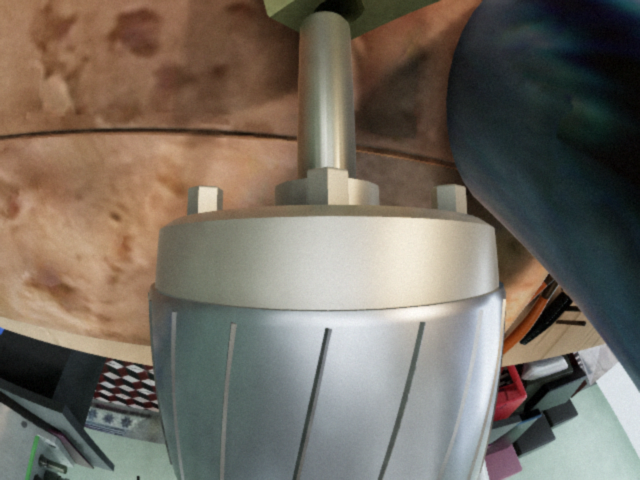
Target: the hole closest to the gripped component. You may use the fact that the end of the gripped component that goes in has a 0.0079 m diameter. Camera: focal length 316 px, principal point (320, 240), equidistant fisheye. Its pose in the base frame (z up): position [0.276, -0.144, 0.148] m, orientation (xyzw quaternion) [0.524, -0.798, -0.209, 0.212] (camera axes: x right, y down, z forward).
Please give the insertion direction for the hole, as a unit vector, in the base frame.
[0.83, -0.12, -0.54]
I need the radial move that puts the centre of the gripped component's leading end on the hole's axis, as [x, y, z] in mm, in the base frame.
[-0.8, -3.0, -0.6]
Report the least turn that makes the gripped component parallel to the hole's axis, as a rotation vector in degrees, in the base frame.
[7, -6, 12]
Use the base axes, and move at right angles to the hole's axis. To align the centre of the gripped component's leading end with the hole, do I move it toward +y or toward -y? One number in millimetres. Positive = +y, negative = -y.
-3.0
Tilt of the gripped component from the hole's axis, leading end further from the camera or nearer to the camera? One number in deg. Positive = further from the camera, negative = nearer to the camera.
+8
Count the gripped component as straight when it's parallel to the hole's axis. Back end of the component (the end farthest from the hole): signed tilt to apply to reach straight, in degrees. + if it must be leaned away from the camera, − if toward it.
8°
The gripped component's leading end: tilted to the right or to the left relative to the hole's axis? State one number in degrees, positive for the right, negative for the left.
+13
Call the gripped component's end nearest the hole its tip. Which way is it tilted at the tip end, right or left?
right
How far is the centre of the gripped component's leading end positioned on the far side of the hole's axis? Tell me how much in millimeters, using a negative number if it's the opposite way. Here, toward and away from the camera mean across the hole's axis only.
-1.3
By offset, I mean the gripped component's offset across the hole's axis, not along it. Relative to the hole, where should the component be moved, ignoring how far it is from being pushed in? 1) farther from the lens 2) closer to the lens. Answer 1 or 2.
1
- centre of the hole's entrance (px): (338, 12)
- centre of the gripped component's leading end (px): (324, 24)
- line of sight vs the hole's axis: 53°
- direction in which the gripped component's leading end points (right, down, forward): [0.00, -1.00, 0.04]
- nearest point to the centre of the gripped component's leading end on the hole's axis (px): (343, 23)
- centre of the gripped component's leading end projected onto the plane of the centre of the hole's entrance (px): (320, 13)
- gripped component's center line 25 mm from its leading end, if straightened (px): (370, 165)
